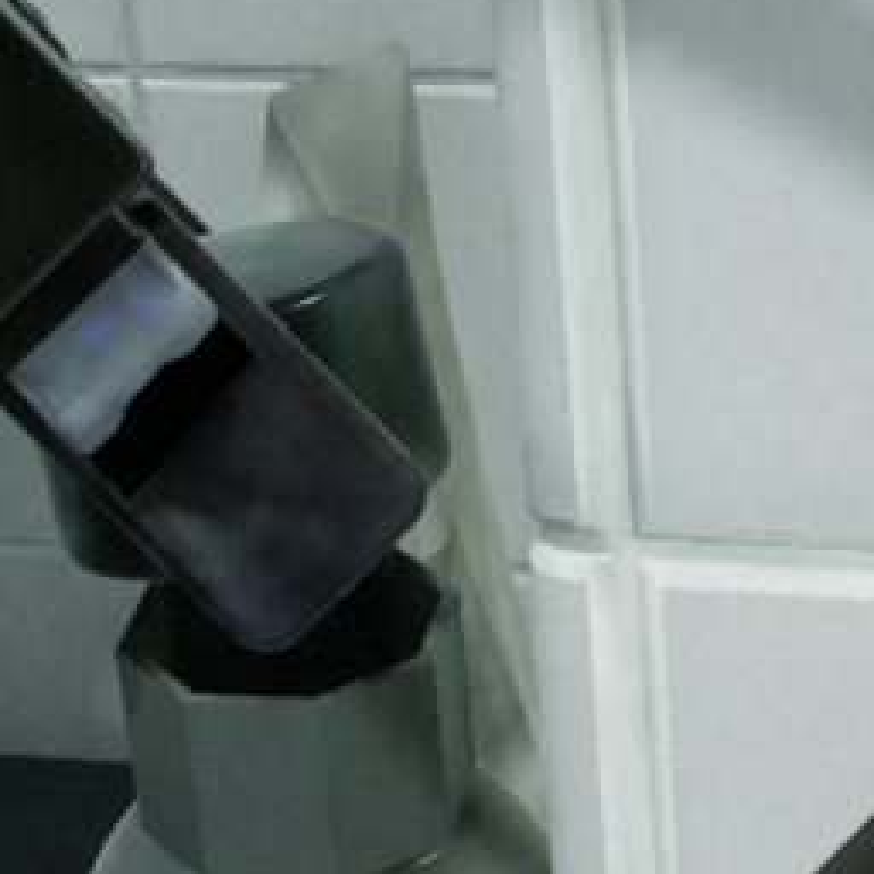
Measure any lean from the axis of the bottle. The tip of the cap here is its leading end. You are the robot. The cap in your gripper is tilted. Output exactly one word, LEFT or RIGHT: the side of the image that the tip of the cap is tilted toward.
RIGHT
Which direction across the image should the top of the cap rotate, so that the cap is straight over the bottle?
Right
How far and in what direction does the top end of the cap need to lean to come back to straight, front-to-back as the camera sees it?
11.5° toward the camera
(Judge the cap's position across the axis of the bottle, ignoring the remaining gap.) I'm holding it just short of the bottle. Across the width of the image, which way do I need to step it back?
To the right.
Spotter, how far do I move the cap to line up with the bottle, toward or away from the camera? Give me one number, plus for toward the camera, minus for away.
+9.4 mm
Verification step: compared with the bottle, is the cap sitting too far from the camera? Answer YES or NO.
YES
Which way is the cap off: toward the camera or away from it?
Away from the camera, 9.4 mm.
